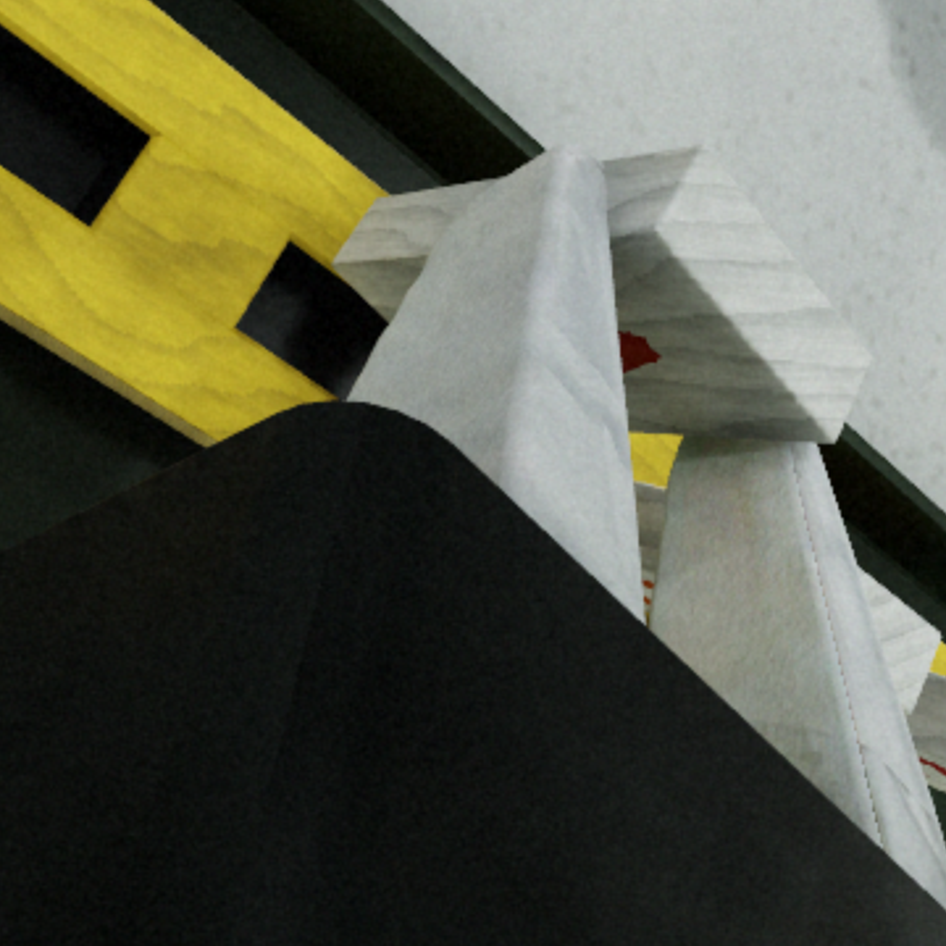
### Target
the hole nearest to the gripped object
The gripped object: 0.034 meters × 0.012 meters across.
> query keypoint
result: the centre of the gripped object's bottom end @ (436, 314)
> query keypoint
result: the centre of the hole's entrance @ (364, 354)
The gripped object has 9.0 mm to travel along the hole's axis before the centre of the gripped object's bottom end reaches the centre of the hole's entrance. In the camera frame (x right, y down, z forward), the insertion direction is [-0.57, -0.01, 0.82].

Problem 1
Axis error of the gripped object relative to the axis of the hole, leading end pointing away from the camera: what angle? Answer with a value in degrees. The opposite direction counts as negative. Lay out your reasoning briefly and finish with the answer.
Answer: If it were straight, the gripped object would be seen about 33° from end-on
It's seen about 37° from end-on
Its rear end leans 37 - 33 = 4° away from the camera, so its leading end points toward the camera
Answer: -4
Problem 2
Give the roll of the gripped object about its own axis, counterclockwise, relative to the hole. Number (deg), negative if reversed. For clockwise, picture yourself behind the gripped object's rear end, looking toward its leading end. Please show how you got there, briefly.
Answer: Across its leading end, its midline runs from (413, 350) to (458, 279)
Matched to the hole, that would run from (417, 353) to (454, 276)
So it's rolled about 7° clockwise
Answer: -7
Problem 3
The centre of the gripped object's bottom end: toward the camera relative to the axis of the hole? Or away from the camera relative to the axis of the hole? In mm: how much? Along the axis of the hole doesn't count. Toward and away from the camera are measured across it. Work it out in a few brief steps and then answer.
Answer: Leading end at (436, 314), hole at (364, 354)
Gap along the axis ≈ 9.0 mm
Pushed straight in, it lands at (401, 310)
Its miss has a component of 28.9 px away from the camera
Scale that way ≈ 6.36 px/mm
Offset = 28.9 / 6.36 = 4.5 mm
Answer: Away, 4.5 mm
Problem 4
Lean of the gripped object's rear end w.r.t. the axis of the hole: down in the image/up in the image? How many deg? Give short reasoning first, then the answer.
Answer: Leading end at (436, 314)
50 mm back along its center line: (728, 300)
If it were straight, that would be at (700, 345)
The difference has a component of 49.2 px up in the image
At about 9.8 px/mm, that's 49.2 / 9.8 = 5.0 mm
Its rear end leans asin(5.0 / 50) = 6° that way, so its leading end points down in the image
Answer: Up, 6°
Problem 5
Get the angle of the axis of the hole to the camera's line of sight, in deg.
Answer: 30°
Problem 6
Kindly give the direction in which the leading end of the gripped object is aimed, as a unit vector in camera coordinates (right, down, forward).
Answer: [-0.64, 0.08, 0.77]
